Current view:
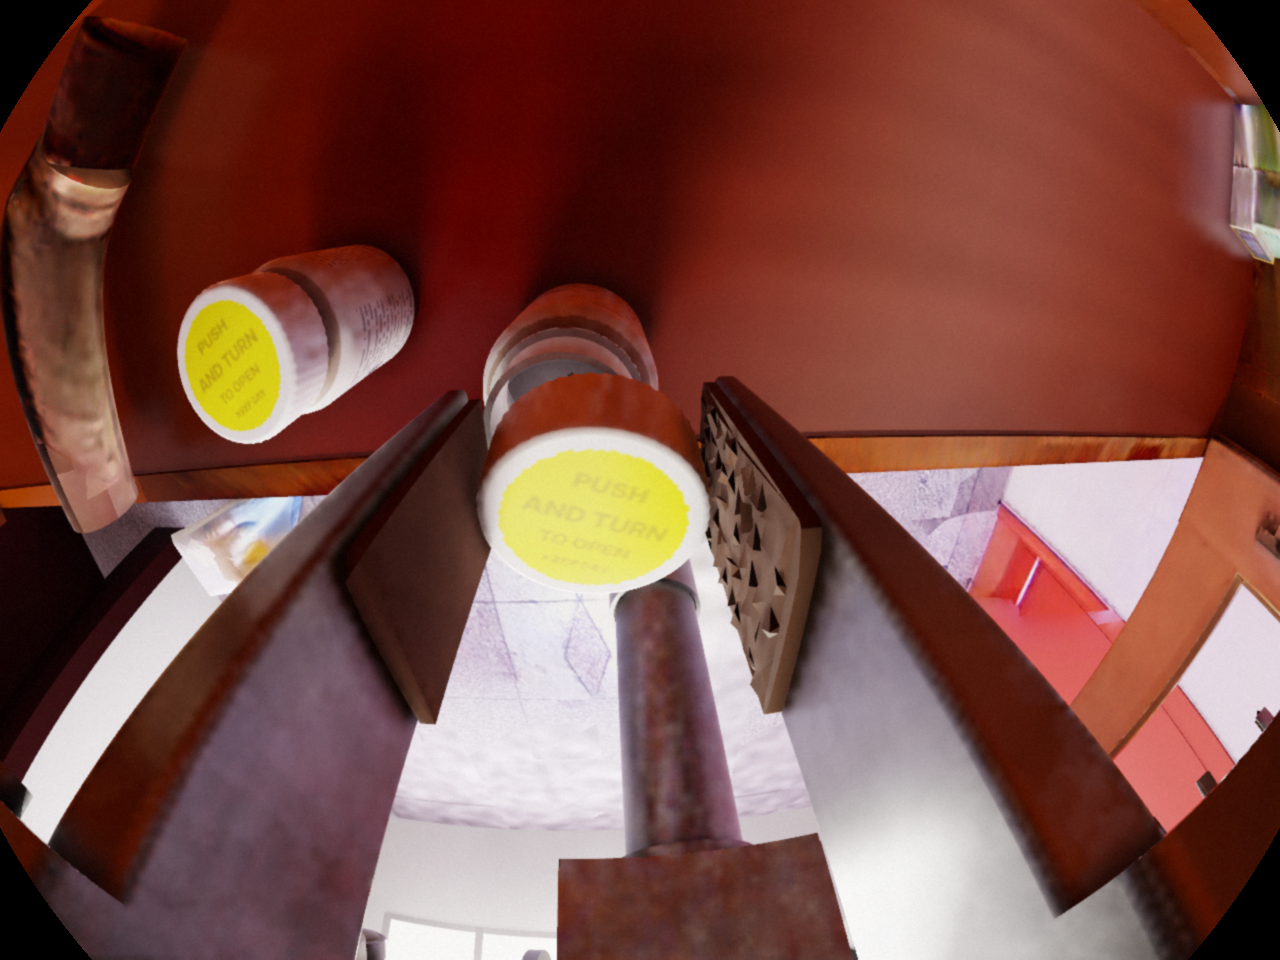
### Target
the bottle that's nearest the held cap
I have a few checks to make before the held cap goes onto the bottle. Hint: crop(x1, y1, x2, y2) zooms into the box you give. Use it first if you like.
crop(410, 230, 780, 600)
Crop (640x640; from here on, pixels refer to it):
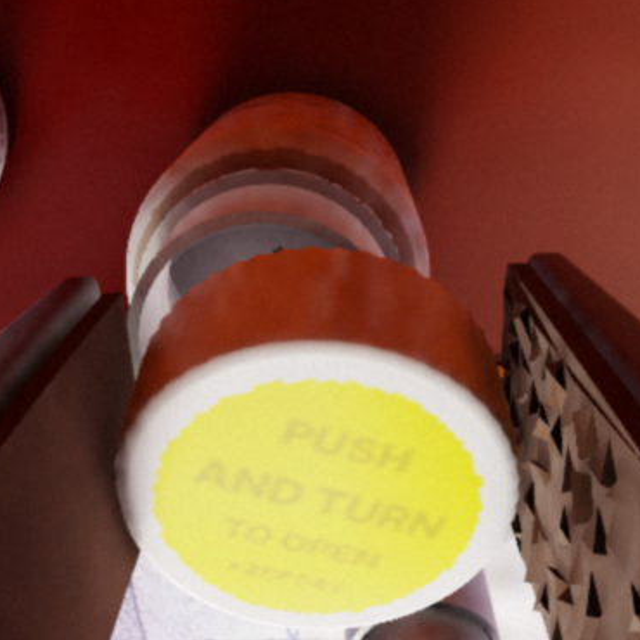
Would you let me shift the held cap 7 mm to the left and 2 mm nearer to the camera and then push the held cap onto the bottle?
No. Tilt the held cap's rear end 11 degrees nearer to the camera, pivoting on its leading end. Then make that move, and guide it straight on.
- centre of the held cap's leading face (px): (319,408)
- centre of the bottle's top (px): (262,345)
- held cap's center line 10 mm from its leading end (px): (318,474)
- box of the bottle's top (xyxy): [128, 212, 401, 465]
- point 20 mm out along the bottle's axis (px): (245,431)
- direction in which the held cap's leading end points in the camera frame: [-0.06, -0.64, 0.76]
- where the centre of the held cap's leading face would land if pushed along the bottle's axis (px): (320,369)
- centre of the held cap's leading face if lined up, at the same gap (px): (254,382)
